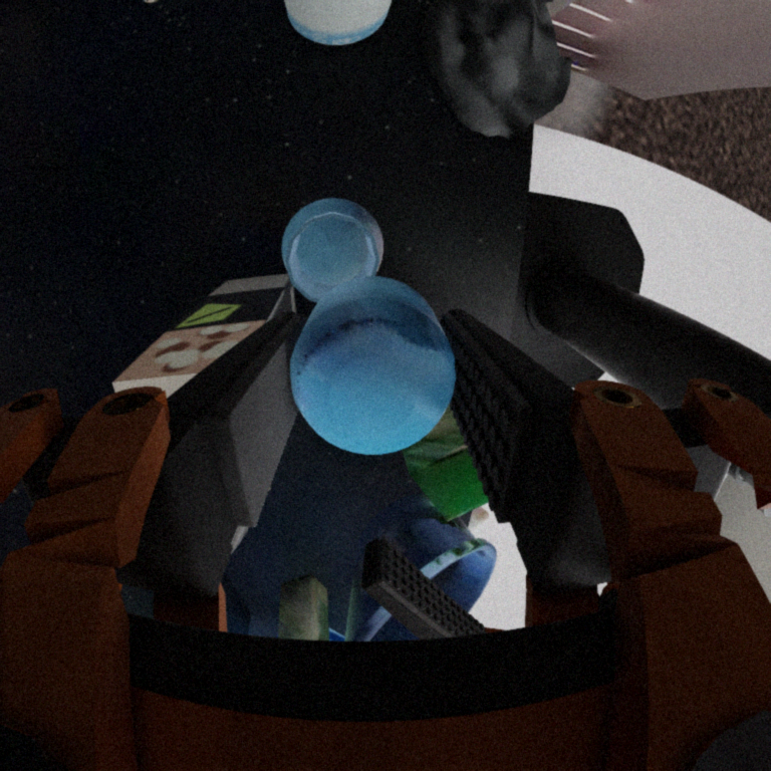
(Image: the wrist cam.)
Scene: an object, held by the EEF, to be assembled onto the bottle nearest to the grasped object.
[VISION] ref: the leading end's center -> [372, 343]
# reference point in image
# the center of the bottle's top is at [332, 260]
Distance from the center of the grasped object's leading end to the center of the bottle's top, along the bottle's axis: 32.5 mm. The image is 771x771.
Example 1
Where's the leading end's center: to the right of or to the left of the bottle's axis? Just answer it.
right
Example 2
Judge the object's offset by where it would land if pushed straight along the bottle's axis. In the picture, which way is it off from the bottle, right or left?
right
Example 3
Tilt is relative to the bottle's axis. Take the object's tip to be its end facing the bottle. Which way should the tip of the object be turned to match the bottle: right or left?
Left
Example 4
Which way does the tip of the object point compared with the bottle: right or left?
Right
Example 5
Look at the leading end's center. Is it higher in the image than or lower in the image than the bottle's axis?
lower
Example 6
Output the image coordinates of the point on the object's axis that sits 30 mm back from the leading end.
[372, 391]
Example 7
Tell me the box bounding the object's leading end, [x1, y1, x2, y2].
[305, 276, 439, 403]
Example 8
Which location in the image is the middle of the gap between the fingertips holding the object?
[372, 347]
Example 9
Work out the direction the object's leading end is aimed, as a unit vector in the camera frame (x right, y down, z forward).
[-0.03, -0.44, 0.90]
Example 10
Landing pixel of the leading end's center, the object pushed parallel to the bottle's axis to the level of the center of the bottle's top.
[363, 312]
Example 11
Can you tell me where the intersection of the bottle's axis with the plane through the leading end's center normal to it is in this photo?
[332, 277]
